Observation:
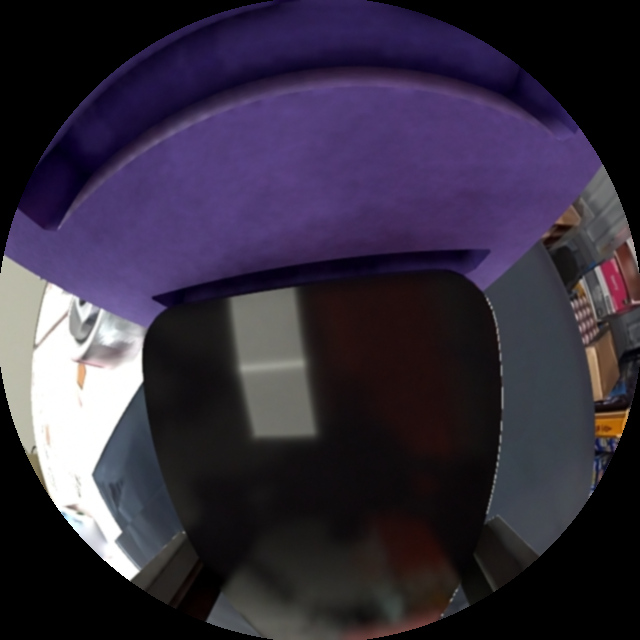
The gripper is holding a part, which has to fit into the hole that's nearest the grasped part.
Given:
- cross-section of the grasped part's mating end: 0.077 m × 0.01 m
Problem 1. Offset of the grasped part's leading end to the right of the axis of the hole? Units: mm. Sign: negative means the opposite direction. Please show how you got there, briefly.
Leading end at [298, 288], hole at [313, 277]
Gap along the axis ≈ 2.7 mm
Pushed straight in, it lands at [297, 276]
Its miss has a component of 15.8 px to the left
Scale that way ≈ 5.01 px/mm
Offset = 15.8 / 5.01 = 3.2 mm
=> -3.2
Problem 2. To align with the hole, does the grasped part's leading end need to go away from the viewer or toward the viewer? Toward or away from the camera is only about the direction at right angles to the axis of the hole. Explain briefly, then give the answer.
Leading end at [298, 288], hole at [313, 277]
Gap along the axis ≈ 2.7 mm
Pushed straight in, it lands at [297, 276]
Its miss has a component of 2.3 px toward the viewer
Scale that way ≈ 2.43 px/mm
Offset = 2.3 / 2.43 = 0.9 mm
=> Away
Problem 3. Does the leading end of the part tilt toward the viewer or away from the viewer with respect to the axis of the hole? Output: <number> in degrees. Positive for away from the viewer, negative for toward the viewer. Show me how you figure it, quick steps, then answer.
If it were straight, the part would be seen about 64° from end-on
It's seen about 73° from end-on
Its tail end leans 73 - 64 = 9° away from the viewer, so its leading end points toward the viewer
=> -9
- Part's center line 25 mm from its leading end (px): [311, 419]
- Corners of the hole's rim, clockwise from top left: [148, 297], [493, 249], [470, 274], [177, 313]
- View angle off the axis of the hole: 61 deg
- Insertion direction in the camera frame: [-0.09, -0.95, 0.31]
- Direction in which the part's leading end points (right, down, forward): [-0.10, -0.98, 0.15]
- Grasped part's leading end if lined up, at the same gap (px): [314, 289]
